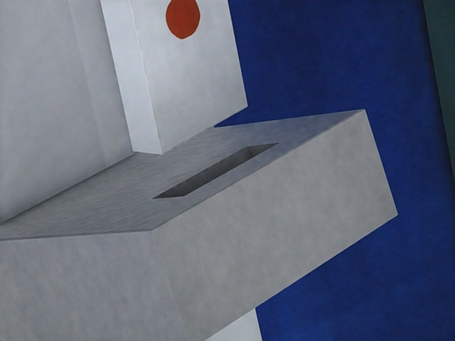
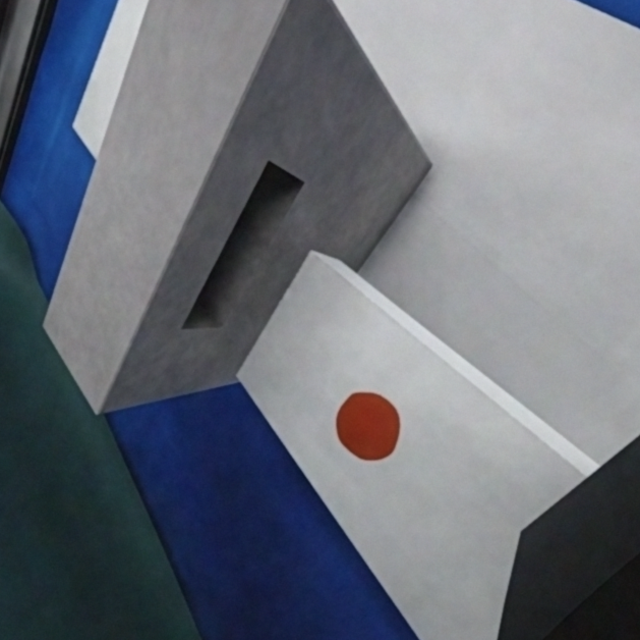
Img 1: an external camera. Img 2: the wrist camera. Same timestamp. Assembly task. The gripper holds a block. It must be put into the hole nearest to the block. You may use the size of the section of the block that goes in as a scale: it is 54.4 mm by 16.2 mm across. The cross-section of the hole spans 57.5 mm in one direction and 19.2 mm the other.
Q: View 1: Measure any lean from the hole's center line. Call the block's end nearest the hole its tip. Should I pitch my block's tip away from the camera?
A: No.
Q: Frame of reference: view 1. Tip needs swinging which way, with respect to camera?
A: Toward the camera.
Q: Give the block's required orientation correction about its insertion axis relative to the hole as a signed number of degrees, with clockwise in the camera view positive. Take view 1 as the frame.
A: 2°
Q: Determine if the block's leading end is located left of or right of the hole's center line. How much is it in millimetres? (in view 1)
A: 4 mm left
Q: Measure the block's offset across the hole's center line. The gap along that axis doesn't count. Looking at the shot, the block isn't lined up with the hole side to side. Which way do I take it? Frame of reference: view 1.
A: Right
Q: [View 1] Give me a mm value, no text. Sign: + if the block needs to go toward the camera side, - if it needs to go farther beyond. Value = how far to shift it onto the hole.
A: 25
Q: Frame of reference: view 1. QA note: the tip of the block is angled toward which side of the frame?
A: Left
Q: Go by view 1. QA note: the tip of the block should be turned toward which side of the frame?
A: Right
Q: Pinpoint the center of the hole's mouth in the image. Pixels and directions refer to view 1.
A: (216, 170)
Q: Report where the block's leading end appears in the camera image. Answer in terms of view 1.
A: (191, 128)
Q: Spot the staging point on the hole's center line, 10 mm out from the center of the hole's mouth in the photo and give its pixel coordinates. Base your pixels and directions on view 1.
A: (208, 146)
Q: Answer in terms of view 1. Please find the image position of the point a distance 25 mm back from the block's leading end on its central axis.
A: (179, 71)
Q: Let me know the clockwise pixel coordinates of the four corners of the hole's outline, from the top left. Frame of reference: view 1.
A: (150, 199), (246, 146), (279, 142), (184, 196)
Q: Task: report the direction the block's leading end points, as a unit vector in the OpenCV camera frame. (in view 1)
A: [0.18, 0.92, 0.34]
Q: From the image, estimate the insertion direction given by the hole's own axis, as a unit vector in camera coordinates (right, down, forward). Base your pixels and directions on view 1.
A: [0.31, 0.93, 0.21]
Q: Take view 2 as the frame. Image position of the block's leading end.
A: (285, 320)
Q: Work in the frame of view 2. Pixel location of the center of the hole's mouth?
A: (241, 257)
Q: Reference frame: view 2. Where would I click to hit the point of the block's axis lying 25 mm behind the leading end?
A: (328, 366)
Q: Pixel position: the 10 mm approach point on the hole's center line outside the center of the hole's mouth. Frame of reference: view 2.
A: (261, 275)
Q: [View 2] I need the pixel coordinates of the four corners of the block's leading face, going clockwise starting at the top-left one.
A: (310, 249), (339, 259), (266, 374), (235, 375)
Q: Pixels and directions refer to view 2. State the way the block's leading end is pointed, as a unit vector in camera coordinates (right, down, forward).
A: [-0.53, -0.62, 0.57]
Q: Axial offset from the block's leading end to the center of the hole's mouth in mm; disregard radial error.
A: 15 mm
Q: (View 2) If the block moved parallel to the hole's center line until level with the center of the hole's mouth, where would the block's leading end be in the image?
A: (260, 296)
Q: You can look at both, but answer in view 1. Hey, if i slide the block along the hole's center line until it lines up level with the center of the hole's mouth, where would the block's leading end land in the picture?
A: (202, 161)
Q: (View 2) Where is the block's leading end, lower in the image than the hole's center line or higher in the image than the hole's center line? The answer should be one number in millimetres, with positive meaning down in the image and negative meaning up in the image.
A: 5
